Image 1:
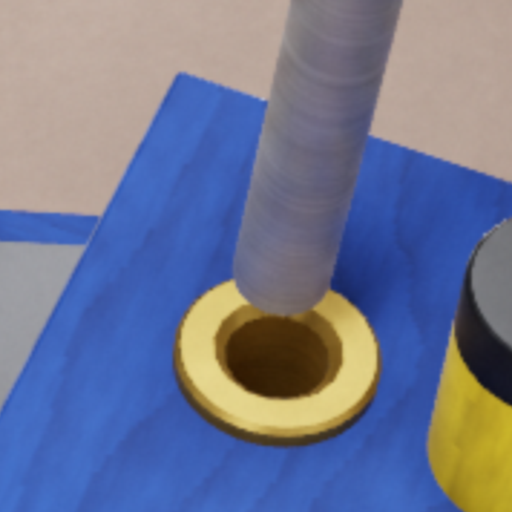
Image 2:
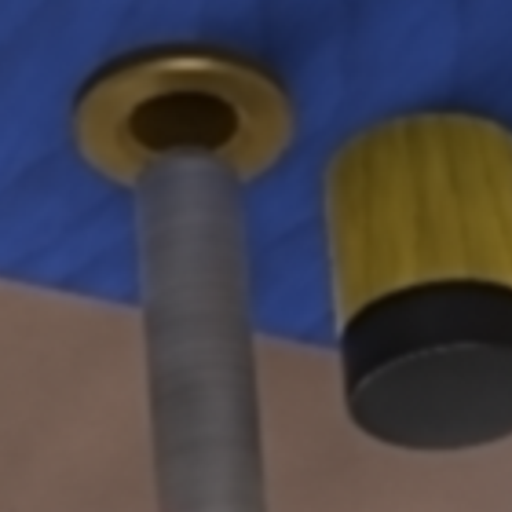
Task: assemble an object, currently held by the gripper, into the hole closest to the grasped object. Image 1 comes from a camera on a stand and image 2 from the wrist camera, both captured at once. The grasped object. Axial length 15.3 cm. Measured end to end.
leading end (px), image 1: (278, 285)
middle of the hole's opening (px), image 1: (278, 349)
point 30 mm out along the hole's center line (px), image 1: (322, 99)
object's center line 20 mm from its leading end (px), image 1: (311, 145)
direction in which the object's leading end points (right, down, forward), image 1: [-0.09, 0.51, 0.86]
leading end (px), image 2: (185, 159)
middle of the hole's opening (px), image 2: (184, 133)
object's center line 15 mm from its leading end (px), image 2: (199, 347)
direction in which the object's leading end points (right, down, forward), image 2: [-0.09, -0.98, 0.18]
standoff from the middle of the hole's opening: 0.004 m
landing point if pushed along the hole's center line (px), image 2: (181, 109)
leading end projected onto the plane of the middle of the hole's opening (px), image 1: (272, 320)

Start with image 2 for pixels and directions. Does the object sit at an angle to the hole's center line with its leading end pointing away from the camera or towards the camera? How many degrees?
towards, 7.5 deg

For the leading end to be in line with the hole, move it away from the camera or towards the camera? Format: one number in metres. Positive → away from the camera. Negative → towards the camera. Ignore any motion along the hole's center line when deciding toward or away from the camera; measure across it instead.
0.003

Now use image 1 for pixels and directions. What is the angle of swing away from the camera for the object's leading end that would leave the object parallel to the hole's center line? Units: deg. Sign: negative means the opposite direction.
-7.2
